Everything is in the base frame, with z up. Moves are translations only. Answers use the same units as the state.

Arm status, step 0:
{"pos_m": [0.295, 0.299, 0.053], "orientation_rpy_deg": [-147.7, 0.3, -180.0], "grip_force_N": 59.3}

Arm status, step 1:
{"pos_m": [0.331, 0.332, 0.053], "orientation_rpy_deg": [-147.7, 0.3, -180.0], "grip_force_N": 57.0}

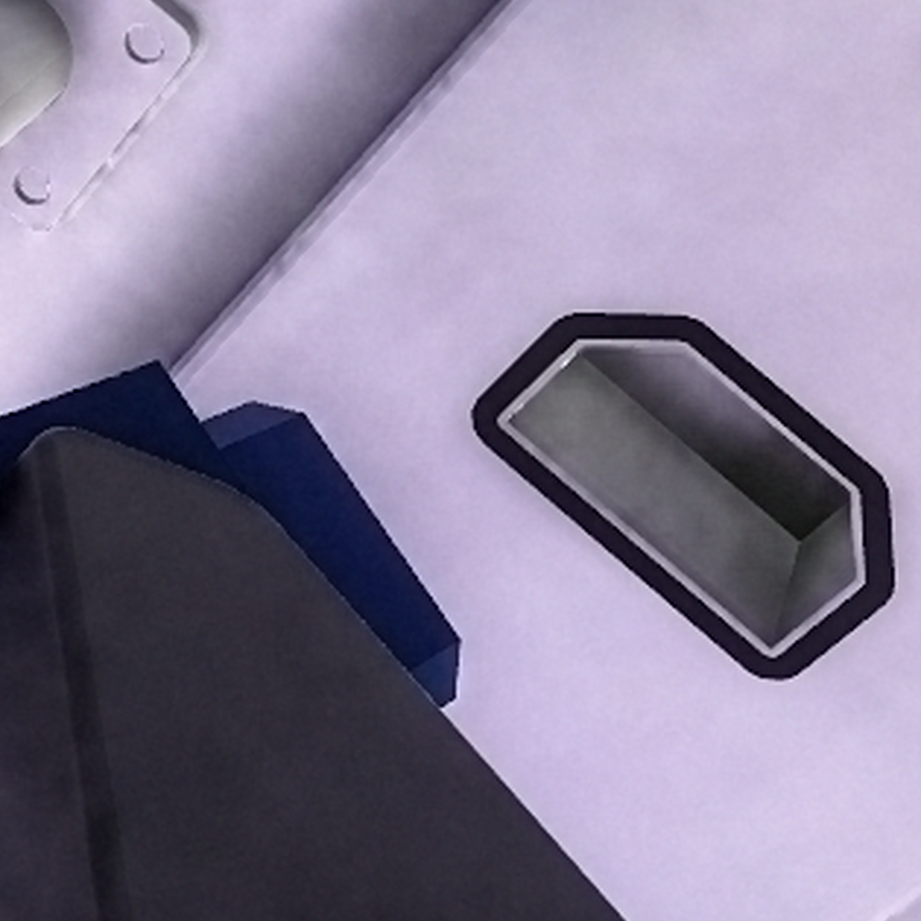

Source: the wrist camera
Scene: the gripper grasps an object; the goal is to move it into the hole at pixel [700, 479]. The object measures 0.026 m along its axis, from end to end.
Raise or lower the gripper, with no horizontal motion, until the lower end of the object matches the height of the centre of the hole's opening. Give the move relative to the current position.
[0.000, 0.000, -0.022]
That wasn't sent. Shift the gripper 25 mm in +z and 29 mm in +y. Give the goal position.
[0.331, 0.361, 0.078]
